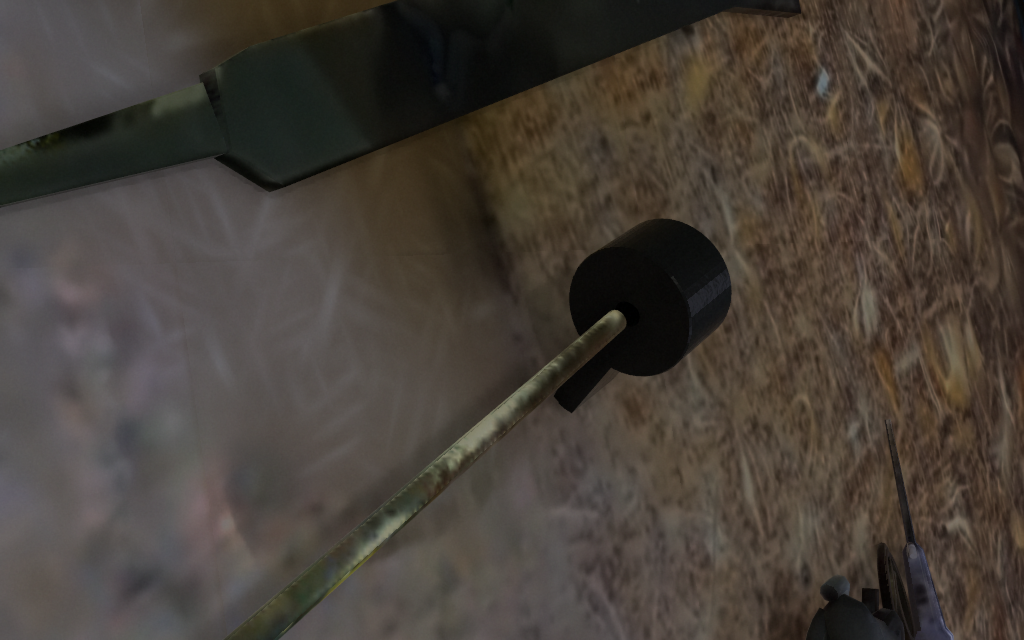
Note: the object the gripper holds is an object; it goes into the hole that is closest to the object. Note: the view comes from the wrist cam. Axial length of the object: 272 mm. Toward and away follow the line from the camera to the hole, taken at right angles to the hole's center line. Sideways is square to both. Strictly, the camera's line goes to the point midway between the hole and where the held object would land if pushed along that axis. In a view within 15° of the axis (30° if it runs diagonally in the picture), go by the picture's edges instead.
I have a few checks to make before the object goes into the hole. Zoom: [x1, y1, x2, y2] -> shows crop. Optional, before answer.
[560, 260, 720, 420]
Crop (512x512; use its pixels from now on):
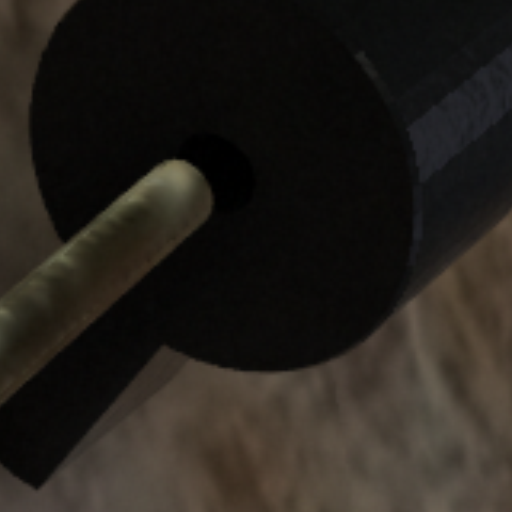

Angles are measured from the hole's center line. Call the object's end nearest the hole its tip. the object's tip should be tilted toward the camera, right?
no

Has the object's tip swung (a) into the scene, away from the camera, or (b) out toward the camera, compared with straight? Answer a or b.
b

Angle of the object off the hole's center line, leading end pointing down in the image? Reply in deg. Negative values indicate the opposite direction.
-0.2

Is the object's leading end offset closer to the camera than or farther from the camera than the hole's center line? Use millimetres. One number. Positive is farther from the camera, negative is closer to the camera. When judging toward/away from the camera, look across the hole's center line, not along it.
-1.6

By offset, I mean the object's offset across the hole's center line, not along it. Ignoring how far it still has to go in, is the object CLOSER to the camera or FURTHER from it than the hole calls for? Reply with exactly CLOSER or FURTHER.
CLOSER
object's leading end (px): (182, 192)
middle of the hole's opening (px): (215, 172)
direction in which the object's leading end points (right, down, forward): [0.60, -0.40, 0.69]
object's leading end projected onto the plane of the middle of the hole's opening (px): (229, 157)
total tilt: 3.6 degrees
